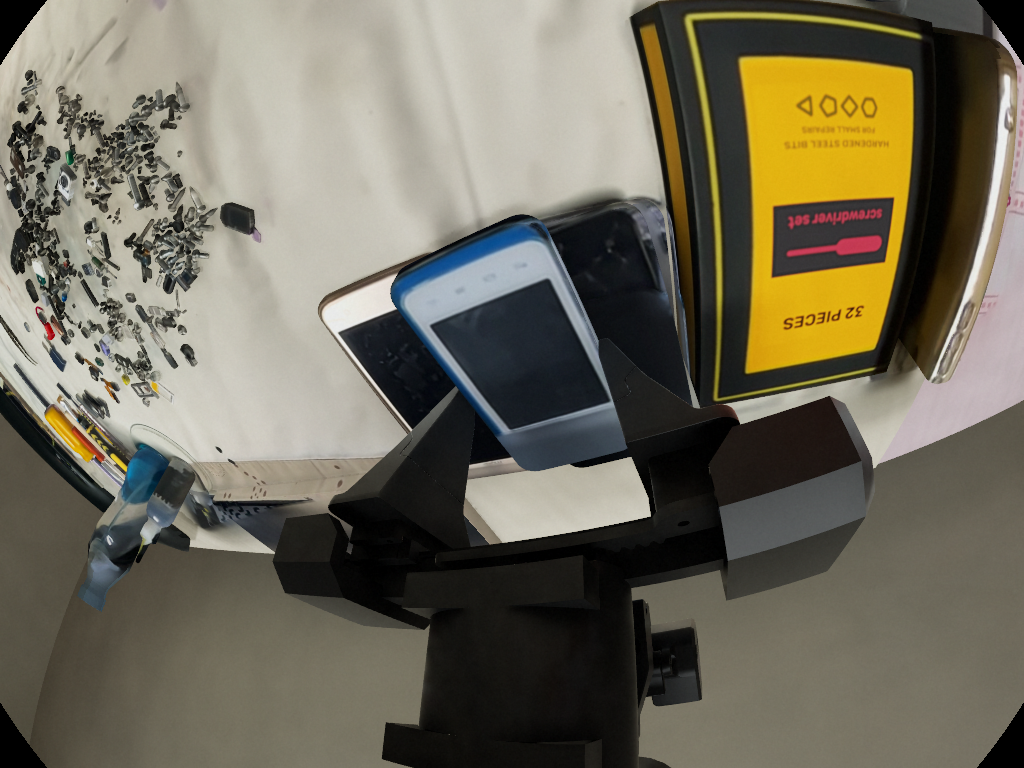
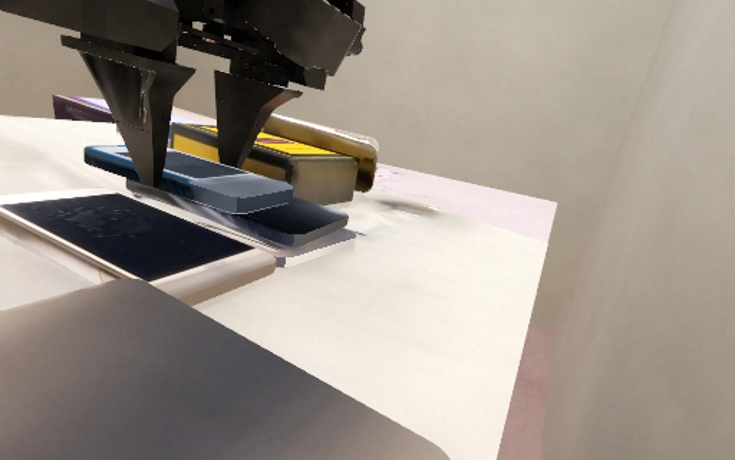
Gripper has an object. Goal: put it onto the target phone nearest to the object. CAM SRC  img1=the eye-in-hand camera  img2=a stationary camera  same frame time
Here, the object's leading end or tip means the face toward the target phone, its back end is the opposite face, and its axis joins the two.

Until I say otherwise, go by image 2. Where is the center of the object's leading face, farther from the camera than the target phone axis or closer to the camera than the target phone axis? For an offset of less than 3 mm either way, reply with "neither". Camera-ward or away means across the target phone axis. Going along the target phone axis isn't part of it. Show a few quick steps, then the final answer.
Image 2: leading end at (190,182), target phone at (241,195)
Image 1: leading end at (530,362), target phone at (600,371)
Let g be the gap along the axis, d the offset away from image 2's camera, and s the offset to the right in image 2
s ≈ -32.6 mm
In image 2 it looks 4.2 mm out along the axis: 0.97 g + 0.25 d + 0.01 s = 4.2
In image 1 it looks -7.5 mm out along the axis: 0.67 g - 0.59 d + 0.45 s = -7.5
Solving: g = 6.0 mm, d = -5.3 mm
So: closer

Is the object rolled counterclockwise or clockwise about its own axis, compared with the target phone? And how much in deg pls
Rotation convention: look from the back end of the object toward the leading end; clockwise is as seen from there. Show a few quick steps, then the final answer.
Across its leading end, its midline runs from (121,160) to (270,208)
Matched to the target phone, that would run from (122,160) to (269,209)
So it's rolled about 1° counterclockwise
So: counterclockwise, 1 degree

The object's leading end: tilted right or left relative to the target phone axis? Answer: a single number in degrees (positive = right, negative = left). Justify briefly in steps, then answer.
Leading end at (190,182)
10 mm back along its center line: (191,167)
If it were straight, that would be at (191,167)
The difference has a component of 0.2 px right
At about 1.69 px/mm, that's 0.2 / 1.69 = 0.1 mm
Its back end leans asin(0.1 / 10) = 1° that way, so its leading end points left
So: -1

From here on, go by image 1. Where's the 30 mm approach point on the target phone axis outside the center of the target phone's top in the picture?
(606,420)

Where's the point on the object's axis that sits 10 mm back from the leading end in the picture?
(529,378)

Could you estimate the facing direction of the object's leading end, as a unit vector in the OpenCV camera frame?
[0.06, -0.69, 0.72]

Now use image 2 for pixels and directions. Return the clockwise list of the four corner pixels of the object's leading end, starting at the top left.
(76,162), (158,158), (296,202), (236,217)

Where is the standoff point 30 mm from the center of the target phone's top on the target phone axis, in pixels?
(245,152)

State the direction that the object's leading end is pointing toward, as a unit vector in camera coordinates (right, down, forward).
[-0.20, 0.94, 0.28]

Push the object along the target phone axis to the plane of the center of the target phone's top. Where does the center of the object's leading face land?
(189,191)

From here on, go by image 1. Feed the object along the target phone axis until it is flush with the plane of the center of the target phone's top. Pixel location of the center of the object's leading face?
(530,353)
